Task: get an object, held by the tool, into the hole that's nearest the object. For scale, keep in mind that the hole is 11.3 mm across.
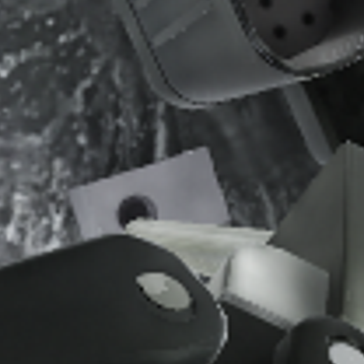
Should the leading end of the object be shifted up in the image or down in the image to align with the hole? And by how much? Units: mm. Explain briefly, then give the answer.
Leading end at (141, 237), hole at (137, 214)
Gap along the axis ≈ 11.3 mm
Pushed straight in, it lands at (133, 238)
Its miss has a component of 23.1 px down in the image
Scale that way ≈ 3.66 px/mm
Offset = 23.1 / 3.66 = 6.3 mm
=> Up, 6.3 mm
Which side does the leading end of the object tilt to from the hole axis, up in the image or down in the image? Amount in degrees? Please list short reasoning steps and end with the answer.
Leading end at (141, 237)
50 mm back along its center line: (173, 243)
If it were straight, that would be at (183, 235)
The difference has a component of 8.7 px down in the image
At about 4.41 px/mm, that's 8.7 / 4.41 = 2.0 mm
Its tail end leans asin(2.0 / 50) = 2° that way, so its leading end points up in the image
=> Up, 2°
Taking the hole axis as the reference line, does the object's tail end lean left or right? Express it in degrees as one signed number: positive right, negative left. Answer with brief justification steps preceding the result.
Leading end at (141, 237)
50 mm back along its center line: (173, 243)
If it were straight, that would be at (183, 235)
The difference has a component of 9.9 px left
At about 4.3 px/mm, that's 9.9 / 4.3 = 2.3 mm
Its tail end leans asin(2.3 / 50) = 3° that way, so its leading end points right
=> -3
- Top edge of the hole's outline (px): (137, 194)
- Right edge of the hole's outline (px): (157, 215)
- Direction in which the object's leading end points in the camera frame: [-0.24, 0.04, 0.97]
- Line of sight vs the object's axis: 9°
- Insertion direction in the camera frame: [-0.29, 0.07, 0.95]
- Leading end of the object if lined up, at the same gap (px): (145, 213)
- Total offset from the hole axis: 6.4 mm
